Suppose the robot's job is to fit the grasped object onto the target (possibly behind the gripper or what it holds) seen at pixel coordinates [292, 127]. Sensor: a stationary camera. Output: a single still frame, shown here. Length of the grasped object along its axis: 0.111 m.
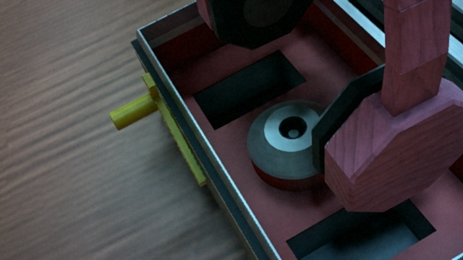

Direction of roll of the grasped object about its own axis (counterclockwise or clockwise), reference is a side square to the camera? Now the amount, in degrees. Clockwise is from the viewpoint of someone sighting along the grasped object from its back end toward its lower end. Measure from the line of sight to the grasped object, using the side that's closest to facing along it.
Counterclockwise, 31 degrees
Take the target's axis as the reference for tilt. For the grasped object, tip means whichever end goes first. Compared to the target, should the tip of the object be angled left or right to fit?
Right.
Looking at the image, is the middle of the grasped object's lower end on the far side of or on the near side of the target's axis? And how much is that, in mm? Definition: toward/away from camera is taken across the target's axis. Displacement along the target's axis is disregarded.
Far side, 8.6 mm
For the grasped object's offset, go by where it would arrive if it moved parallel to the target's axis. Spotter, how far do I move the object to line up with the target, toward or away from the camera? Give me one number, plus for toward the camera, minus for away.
+8.6 mm
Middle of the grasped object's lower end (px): [315, 93]
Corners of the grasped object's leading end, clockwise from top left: [227, 24], [270, 5], [433, 185], [378, 216]
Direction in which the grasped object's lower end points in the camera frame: [0.14, 0.59, 0.79]
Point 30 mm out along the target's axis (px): [282, 75]
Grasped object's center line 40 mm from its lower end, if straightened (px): [305, 14]
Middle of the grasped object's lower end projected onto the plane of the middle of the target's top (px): [316, 106]
